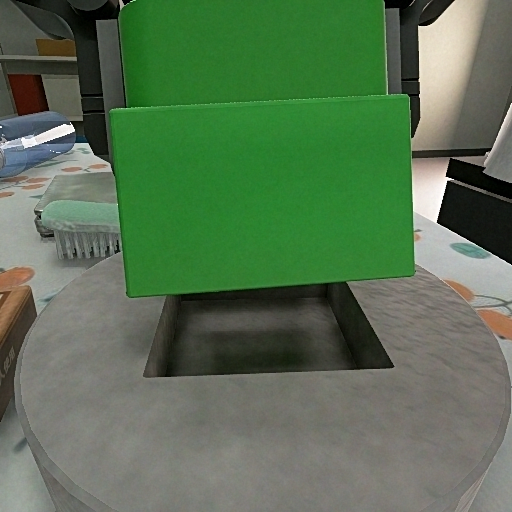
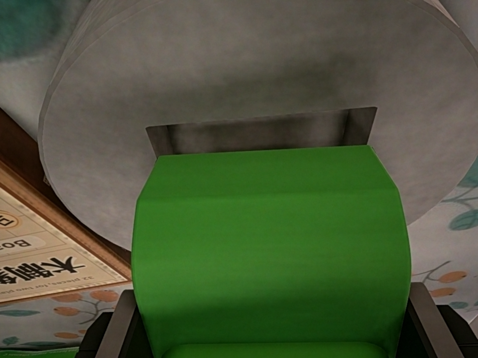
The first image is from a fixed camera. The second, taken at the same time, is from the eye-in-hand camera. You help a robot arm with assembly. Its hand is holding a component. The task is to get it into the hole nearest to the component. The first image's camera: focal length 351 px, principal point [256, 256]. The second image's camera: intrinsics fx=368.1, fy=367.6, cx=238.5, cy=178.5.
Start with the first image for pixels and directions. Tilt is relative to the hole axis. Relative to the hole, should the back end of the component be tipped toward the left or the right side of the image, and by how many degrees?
Toward the right side, 5 degrees
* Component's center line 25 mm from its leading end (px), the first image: [257, 185]
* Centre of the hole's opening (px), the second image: [263, 186]
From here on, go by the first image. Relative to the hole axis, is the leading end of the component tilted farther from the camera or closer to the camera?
Closer
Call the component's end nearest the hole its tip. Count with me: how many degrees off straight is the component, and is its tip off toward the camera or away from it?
22 degrees, toward the camera.
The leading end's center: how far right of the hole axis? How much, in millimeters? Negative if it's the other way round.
0
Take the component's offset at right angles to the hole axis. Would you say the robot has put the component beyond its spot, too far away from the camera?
No
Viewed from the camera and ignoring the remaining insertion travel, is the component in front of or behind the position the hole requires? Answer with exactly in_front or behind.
in_front
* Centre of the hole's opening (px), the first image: [261, 300]
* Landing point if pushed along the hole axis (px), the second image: [262, 197]
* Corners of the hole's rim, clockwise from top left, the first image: [177, 258], [331, 255], [395, 368], [142, 377]
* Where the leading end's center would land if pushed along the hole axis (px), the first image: [262, 311]
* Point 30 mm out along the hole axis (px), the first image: [263, 216]
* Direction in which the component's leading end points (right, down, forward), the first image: [0.07, 0.99, 0.08]
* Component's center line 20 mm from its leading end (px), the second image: [268, 278]
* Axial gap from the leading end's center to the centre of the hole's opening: 15 mm
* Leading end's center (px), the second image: [266, 234]
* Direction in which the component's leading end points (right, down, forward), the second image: [0.04, -0.50, 0.86]
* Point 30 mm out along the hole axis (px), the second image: [272, 267]
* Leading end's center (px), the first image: [263, 269]
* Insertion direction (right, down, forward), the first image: [-0.01, 0.89, 0.45]
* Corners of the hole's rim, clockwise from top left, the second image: [144, 126], [378, 106], [342, 227], [187, 239]
